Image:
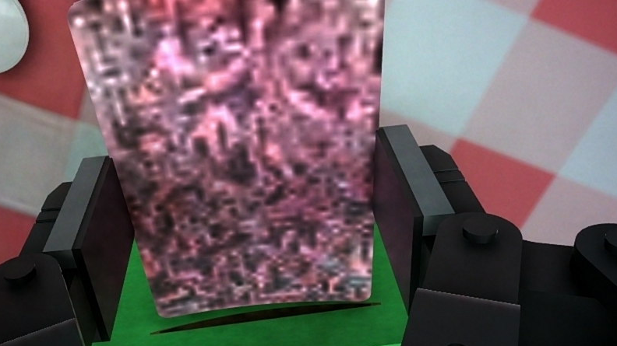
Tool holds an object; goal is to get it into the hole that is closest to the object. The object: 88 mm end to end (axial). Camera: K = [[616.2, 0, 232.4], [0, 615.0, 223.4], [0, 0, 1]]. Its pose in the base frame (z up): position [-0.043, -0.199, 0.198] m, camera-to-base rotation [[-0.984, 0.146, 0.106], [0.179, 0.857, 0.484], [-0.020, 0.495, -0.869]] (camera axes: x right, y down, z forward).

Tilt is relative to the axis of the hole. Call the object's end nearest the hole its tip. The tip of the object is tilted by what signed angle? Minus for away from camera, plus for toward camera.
-13°

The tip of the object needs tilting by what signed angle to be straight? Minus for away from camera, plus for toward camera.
+13°
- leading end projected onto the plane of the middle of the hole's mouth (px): [265, 314]
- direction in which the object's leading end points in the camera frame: [0.12, 0.74, 0.66]
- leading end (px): [263, 306]
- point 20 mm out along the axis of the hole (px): [250, 253]
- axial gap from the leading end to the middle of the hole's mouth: 2.6 mm

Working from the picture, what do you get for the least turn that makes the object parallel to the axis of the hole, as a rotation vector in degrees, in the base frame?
[12, 0, 4]

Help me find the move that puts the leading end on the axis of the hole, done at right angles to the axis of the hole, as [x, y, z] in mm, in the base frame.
[0.6, 0.0, 0.1]

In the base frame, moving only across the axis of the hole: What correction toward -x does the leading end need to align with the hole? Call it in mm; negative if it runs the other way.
-0.6
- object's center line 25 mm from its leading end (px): [255, 240]
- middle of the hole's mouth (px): [263, 314]

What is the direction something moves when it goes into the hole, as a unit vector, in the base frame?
[0.00, 1.00, 0.00]
